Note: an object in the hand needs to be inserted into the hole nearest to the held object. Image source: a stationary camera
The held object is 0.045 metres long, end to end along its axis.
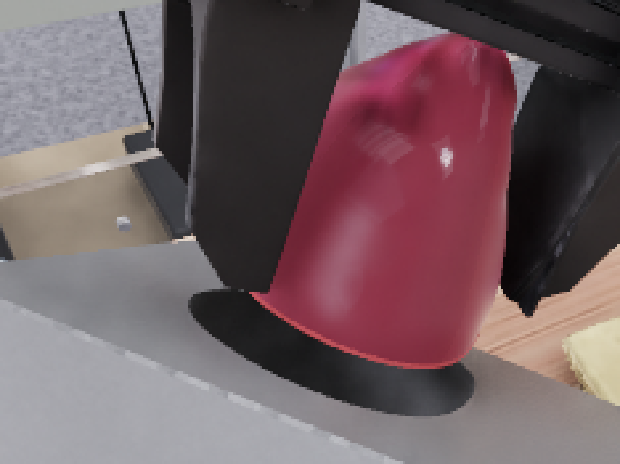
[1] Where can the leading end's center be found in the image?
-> (364, 298)

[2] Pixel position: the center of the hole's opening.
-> (344, 349)

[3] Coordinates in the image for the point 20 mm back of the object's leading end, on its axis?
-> (404, 182)

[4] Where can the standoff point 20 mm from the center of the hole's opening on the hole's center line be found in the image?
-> (388, 223)

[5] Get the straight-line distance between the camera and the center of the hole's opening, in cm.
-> 14.3 cm

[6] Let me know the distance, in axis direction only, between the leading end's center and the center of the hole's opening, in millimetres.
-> 5.8

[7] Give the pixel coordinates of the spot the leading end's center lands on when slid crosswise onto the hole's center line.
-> (356, 313)

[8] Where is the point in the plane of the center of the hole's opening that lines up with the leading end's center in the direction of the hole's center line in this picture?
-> (352, 332)

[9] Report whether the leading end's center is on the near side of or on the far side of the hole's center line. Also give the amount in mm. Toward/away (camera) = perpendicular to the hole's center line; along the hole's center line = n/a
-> 10.2 mm to the far side

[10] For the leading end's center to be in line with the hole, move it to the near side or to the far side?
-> Near side

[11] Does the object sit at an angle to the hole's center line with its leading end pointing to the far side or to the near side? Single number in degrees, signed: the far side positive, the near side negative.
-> 8

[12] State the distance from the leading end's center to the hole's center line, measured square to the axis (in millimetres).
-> 10.2
